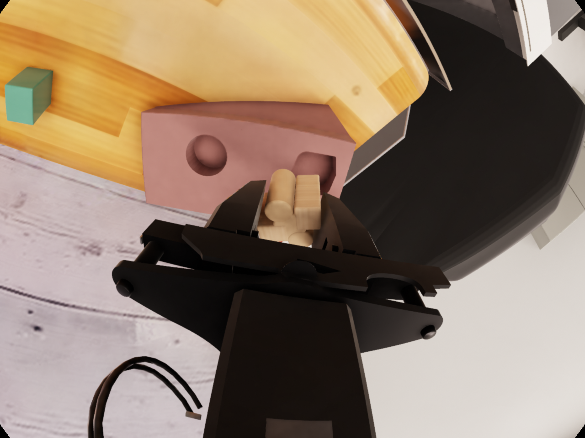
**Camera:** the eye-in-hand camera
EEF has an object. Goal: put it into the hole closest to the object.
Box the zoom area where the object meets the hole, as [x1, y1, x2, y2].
[230, 100, 380, 250]
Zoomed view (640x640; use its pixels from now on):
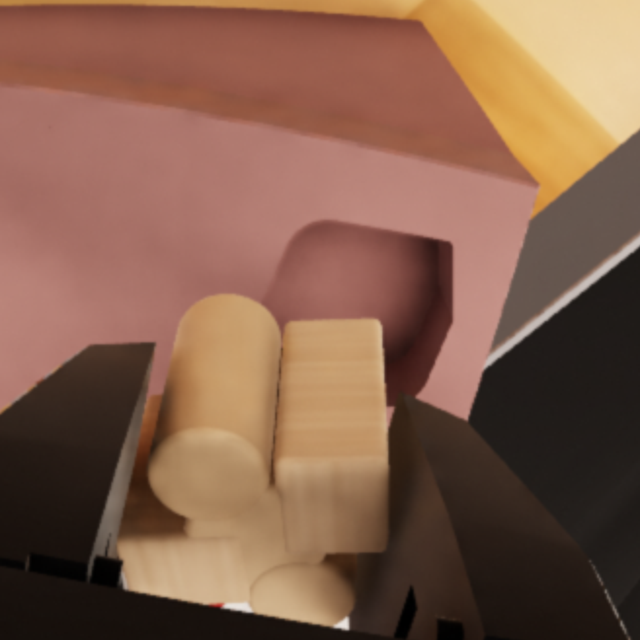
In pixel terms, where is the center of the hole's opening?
(355, 314)
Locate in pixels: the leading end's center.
(265, 391)
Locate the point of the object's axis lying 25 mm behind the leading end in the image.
(251, 533)
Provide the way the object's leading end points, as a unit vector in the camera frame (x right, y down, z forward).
[0.06, -0.67, 0.74]
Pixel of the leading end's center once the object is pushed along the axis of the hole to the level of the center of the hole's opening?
(267, 299)
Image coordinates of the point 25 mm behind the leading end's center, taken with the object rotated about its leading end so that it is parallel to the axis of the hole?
(264, 500)
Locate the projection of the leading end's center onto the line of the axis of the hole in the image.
(372, 409)
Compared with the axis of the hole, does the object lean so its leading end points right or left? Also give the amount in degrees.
Right, 4°
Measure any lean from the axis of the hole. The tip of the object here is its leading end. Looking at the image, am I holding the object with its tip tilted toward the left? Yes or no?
No
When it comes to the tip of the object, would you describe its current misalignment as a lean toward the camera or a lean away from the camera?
Toward
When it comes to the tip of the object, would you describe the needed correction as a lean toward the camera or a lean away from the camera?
Away
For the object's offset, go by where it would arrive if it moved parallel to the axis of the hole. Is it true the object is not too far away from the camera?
Yes
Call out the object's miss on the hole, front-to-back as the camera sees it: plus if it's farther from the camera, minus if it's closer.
-4 mm
